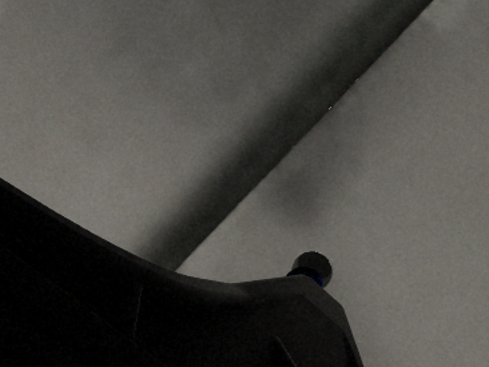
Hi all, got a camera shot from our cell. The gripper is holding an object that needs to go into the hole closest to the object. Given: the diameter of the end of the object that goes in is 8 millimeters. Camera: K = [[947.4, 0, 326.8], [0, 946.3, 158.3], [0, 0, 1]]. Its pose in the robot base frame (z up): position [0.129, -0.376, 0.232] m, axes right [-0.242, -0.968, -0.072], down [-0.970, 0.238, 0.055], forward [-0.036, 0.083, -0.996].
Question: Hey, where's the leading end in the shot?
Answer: x=303, y=282
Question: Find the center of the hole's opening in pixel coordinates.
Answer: x=311, y=271
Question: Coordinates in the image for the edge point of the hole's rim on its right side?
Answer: x=331, y=271
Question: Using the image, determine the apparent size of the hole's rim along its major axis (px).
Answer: 40
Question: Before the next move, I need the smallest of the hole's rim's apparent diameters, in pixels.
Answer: 39
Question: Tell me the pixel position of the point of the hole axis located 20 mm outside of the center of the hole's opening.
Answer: x=303, y=288
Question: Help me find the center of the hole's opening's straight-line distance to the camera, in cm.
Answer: 21.6 cm
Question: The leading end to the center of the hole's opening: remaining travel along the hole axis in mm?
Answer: Can't tell exactly from nearly end-on: roughly 8 to 30 mm. A look from the side would help.
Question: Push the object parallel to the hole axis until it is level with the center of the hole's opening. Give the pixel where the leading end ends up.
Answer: x=310, y=269
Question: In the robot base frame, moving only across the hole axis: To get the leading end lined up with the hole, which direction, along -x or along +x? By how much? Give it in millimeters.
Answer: 0.4 mm -x
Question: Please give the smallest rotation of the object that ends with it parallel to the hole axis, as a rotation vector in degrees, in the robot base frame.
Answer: [4, 18, 0]
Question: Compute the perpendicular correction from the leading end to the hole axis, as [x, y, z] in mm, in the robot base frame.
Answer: [-0.4, -0.3, 0.0]
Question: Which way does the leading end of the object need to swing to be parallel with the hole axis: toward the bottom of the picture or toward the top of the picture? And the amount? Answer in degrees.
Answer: Hard to tell from this view: probably between 0° and 45° down. I'd look again from closer, or from another side.
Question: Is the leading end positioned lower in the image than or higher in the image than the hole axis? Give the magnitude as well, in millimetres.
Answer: 0.3 mm higher
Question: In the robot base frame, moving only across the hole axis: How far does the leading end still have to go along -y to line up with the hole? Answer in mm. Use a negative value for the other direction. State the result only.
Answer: 0.3
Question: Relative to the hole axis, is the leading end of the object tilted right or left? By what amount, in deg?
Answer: Hard to tell from this view: probably between 12° left and 33° right. I'd look again from closer, or from another side.
